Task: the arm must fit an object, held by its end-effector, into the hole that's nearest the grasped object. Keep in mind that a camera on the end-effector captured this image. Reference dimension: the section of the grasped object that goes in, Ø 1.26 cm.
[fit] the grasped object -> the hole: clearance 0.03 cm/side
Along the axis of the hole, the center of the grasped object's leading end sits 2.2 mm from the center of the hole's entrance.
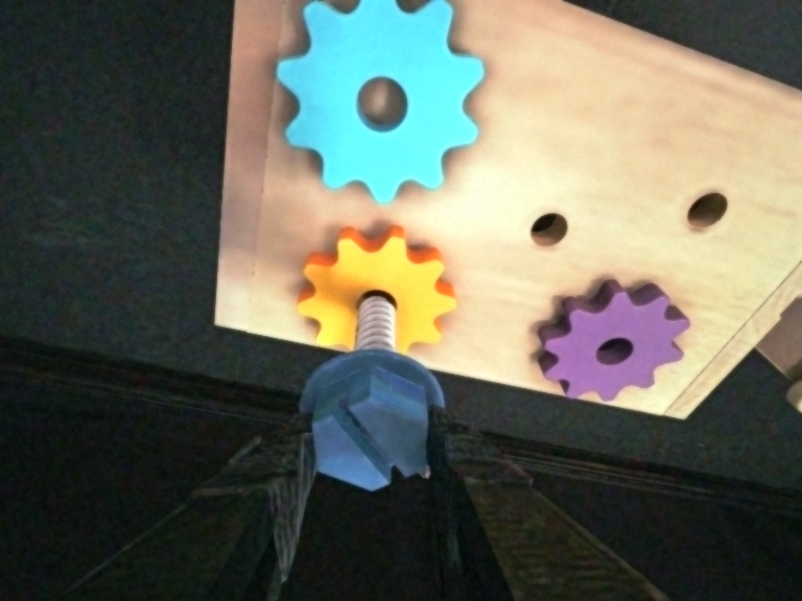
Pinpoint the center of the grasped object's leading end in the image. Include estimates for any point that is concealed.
[375, 310]
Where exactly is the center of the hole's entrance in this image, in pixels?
[376, 306]
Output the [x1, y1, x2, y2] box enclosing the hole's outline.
[356, 290, 396, 322]
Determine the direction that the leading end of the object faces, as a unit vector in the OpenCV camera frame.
[-0.03, -0.48, 0.88]
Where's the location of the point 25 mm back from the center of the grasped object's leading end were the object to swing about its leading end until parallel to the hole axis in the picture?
[372, 360]
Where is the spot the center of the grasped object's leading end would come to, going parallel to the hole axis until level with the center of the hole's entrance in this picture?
[375, 306]
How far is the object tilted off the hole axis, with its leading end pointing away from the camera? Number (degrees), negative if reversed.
5
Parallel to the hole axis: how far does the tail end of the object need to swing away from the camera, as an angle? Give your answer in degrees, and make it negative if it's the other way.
5
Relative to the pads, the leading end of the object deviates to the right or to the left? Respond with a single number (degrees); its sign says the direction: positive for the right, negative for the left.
0
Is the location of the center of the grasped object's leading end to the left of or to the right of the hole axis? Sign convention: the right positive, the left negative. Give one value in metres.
-0.0005
